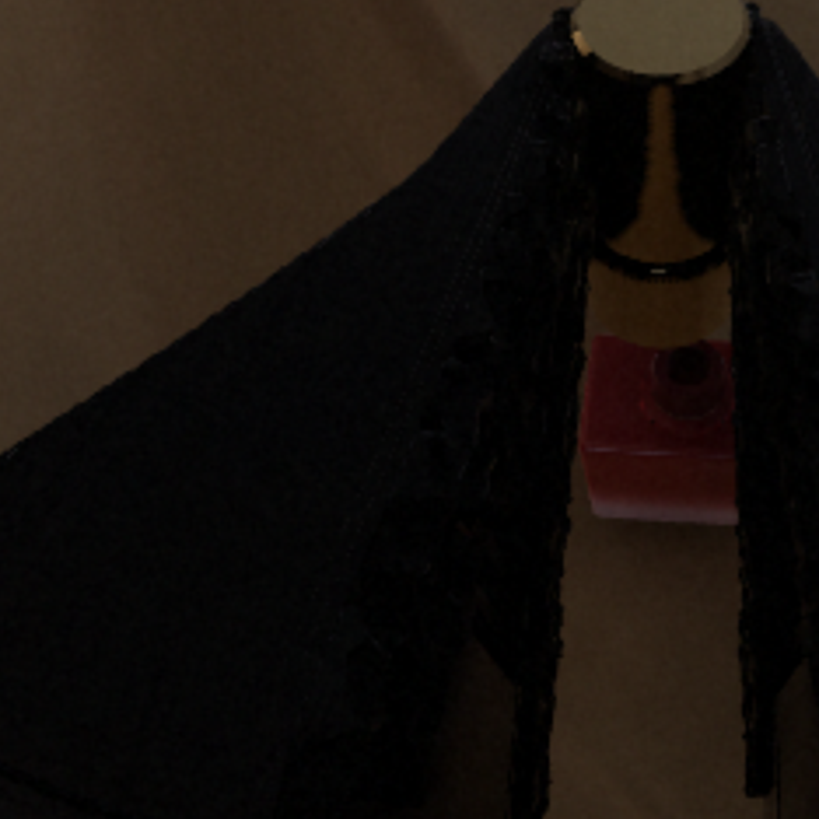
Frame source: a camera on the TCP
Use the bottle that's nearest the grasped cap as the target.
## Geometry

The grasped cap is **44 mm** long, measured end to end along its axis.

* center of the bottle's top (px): (688,366)

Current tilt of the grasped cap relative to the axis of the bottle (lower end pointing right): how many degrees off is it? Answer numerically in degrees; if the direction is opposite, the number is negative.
0
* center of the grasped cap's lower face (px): (662,284)
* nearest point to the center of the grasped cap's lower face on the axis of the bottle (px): (692,245)
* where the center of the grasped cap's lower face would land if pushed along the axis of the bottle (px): (664,399)

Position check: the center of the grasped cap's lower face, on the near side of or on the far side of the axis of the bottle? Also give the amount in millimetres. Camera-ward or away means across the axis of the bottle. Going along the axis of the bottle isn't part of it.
5.5 mm to the near side

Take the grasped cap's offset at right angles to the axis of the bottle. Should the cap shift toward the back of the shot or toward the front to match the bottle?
Toward the back

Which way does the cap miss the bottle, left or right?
left
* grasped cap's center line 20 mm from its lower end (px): (661,183)
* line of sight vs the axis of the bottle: 25°
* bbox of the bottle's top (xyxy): [653, 336, 724, 396]
